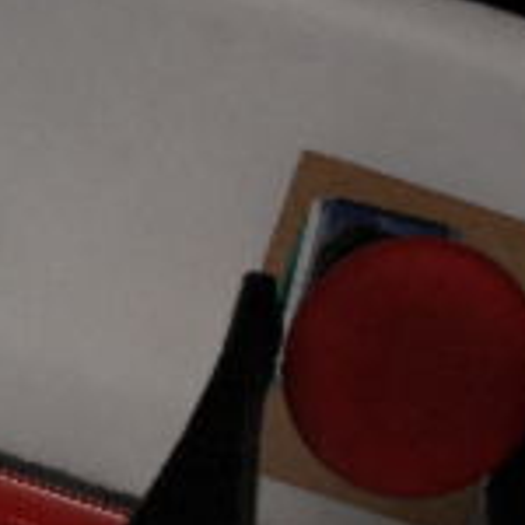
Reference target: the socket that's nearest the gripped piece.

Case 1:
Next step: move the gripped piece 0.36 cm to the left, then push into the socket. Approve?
Not yet. Tilt the gripped piece's top 7 deg to the left and 17 deg toward the top of the picture, pivoting on its lower end. Twist it 5 deg clockwise, as seen from its top. Then make that move, and guide it straight in.

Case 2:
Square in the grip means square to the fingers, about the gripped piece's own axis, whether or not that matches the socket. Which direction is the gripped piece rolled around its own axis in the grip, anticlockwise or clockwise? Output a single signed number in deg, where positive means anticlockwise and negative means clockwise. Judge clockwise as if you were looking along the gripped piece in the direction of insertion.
-3
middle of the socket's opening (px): (343, 312)
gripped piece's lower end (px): (358, 293)
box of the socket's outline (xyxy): [255, 214, 430, 411]
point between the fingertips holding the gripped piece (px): (405, 329)
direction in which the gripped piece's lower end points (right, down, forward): [-0.12, -0.21, 0.97]

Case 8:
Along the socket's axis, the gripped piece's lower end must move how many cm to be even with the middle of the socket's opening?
Unclear from nearly end-on: about 2.00 to 4.50 cm. A side view would settle it.
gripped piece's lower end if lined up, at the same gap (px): (341, 290)
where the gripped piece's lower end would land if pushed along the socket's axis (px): (357, 314)
